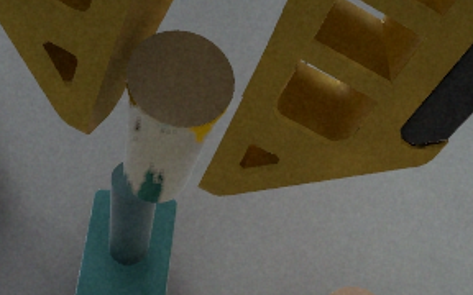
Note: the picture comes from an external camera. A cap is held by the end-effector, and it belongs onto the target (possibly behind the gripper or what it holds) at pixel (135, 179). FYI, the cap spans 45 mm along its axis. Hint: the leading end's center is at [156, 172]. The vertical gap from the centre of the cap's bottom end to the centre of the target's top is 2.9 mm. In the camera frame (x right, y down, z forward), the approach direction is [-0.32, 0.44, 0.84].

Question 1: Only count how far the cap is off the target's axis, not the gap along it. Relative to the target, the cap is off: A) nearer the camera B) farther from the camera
B

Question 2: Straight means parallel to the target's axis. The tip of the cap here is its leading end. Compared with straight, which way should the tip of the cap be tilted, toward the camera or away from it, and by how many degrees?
Toward the camera, 10°

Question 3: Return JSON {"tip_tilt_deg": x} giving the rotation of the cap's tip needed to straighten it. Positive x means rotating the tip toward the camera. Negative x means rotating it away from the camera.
{"tip_tilt_deg": 10}

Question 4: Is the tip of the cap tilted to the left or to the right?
The tip is tilted to the left.

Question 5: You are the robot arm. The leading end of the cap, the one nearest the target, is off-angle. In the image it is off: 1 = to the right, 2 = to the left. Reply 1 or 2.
2
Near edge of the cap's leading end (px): [152, 202]
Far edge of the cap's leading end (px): [160, 143]
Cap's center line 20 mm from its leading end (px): [165, 138]
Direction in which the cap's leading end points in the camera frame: [-0.35, 0.28, 0.90]
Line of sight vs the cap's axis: 18 degrees
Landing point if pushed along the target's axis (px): [155, 179]
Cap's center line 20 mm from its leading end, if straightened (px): [164, 120]
